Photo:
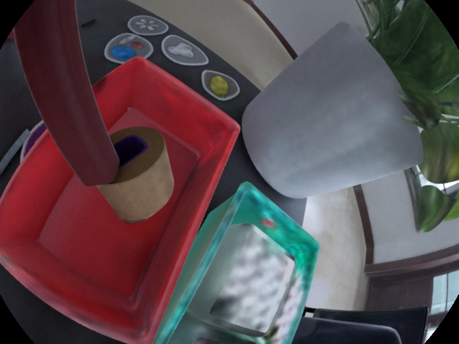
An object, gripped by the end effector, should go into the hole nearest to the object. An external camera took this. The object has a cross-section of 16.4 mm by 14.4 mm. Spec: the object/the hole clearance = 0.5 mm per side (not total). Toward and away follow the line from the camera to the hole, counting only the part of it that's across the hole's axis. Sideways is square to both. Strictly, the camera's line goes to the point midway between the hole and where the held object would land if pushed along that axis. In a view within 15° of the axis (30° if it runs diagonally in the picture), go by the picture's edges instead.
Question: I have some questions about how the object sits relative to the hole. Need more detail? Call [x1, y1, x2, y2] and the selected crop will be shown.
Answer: [0, 30, 260, 290]
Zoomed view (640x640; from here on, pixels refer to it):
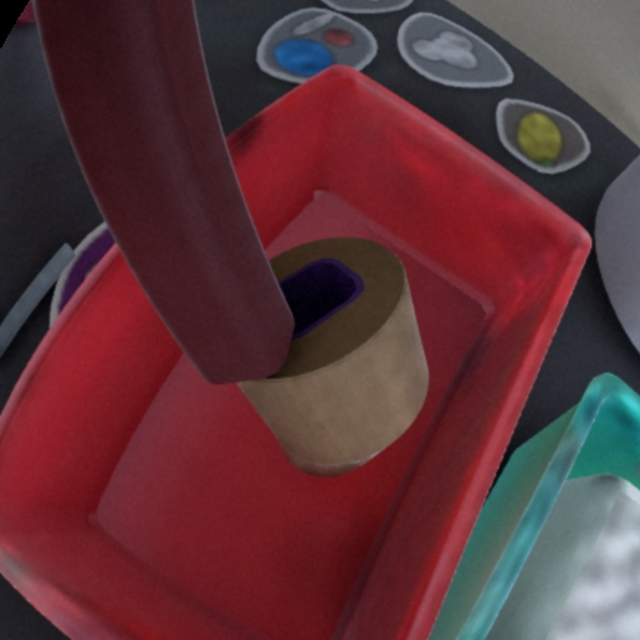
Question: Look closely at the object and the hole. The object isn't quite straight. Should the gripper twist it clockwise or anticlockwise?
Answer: anticlockwise
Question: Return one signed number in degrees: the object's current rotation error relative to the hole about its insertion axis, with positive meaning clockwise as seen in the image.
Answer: 40.1
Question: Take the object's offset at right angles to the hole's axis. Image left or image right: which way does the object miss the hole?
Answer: Image left
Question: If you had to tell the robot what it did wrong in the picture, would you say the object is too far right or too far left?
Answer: I'd say it's too far left.
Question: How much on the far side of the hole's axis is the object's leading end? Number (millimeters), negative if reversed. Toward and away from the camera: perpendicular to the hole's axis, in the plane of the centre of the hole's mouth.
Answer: -5.6
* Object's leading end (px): (248, 346)
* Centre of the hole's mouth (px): (305, 296)
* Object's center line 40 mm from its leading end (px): (142, 117)
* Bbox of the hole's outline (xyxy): [258, 262, 355, 337]
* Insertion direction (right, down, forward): [-0.07, 0.67, 0.74]
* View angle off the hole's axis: 55.1 degrees
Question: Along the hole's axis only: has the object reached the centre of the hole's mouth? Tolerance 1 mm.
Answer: Yes
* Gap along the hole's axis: 0.7 mm
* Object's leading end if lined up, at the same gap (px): (304, 293)
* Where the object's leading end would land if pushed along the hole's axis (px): (250, 349)
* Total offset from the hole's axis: 14.2 mm
